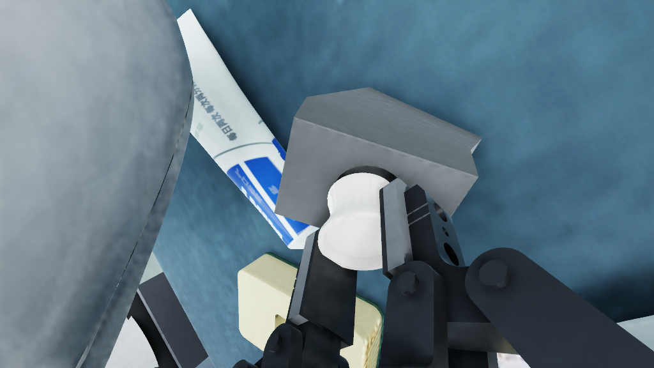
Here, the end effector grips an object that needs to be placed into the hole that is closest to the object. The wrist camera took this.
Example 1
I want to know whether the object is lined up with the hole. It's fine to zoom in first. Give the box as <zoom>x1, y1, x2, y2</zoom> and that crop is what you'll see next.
<zoom>290, 120, 430, 260</zoom>
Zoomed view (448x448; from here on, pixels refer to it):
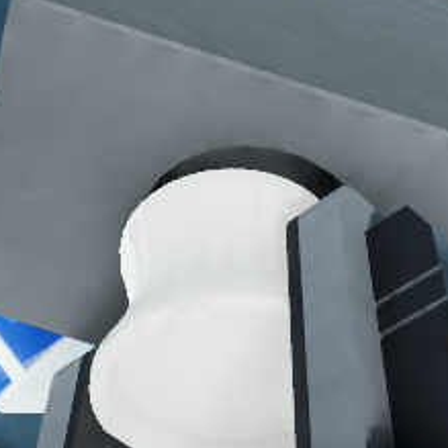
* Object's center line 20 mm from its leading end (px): x=234, y=383
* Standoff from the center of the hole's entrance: 3.4 mm
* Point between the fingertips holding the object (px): x=247, y=368
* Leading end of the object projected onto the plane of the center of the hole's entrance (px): x=232, y=236
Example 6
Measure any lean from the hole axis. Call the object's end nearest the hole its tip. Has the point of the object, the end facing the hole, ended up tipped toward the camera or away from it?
Toward the camera
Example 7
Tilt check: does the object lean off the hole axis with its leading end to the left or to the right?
Left
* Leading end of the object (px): x=230, y=253
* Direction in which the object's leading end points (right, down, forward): [0.06, -0.66, 0.75]
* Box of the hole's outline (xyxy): [137, 145, 370, 329]
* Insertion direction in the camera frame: [0.19, -0.58, 0.79]
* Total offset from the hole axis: 2.4 mm
